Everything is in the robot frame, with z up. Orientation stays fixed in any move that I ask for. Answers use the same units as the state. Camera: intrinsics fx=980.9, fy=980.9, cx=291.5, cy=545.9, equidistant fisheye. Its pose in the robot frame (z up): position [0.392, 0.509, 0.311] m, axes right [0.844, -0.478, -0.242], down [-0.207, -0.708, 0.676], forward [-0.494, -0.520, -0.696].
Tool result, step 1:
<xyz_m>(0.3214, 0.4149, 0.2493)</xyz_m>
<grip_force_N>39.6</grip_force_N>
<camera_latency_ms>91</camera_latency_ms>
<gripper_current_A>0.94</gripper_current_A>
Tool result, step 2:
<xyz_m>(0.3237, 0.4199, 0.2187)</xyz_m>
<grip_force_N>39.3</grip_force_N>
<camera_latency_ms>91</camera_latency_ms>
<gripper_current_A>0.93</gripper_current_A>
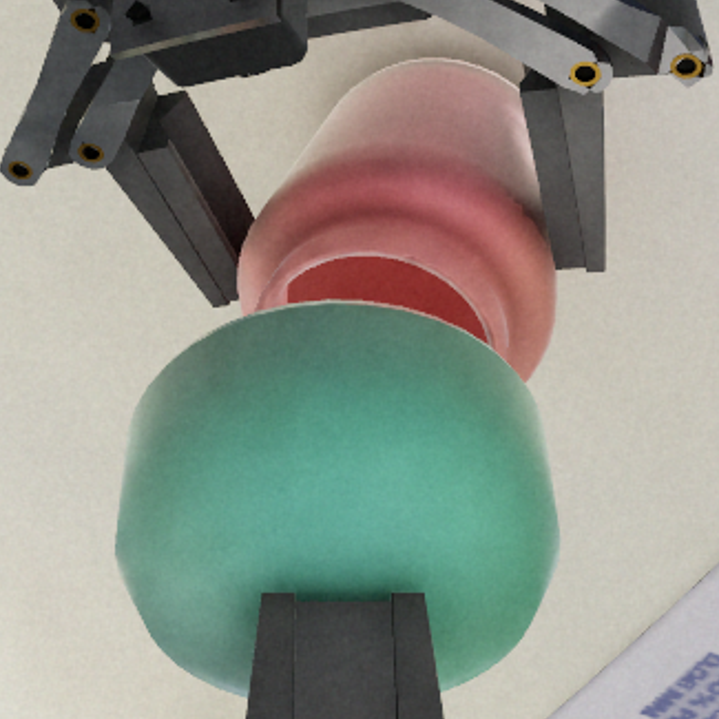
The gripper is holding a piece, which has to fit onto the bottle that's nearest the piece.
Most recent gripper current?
0.93 A
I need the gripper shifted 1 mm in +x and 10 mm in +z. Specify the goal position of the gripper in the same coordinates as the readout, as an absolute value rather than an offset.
(0.3247, 0.4199, 0.2287)
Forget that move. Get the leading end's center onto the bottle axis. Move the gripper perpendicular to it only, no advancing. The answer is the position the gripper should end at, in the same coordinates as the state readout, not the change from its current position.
(0.3185, 0.4127, 0.2187)
